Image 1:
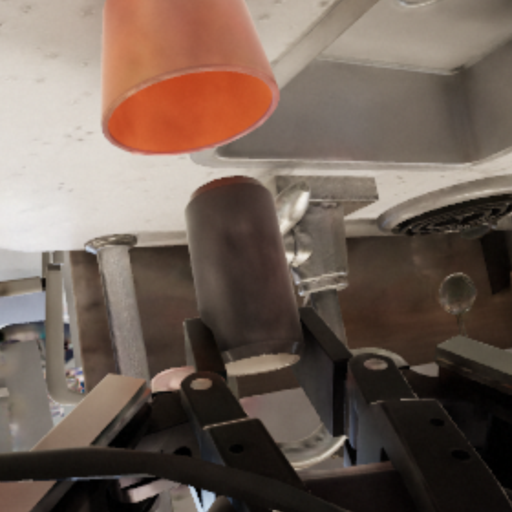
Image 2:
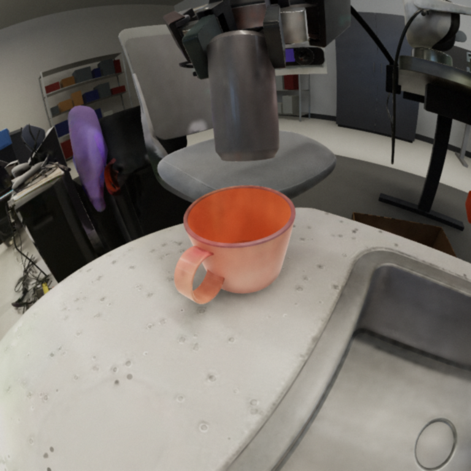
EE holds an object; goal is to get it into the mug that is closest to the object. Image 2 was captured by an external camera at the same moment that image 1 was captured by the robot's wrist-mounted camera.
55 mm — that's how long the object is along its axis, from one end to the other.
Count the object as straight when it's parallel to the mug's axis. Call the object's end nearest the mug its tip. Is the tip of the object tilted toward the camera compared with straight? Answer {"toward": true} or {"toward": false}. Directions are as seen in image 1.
{"toward": false}
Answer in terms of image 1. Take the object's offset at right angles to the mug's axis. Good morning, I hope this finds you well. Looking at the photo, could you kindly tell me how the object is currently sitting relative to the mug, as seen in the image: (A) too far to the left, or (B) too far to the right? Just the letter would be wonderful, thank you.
B
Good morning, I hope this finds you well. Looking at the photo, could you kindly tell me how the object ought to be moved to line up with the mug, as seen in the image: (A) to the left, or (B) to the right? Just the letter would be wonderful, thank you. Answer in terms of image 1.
A
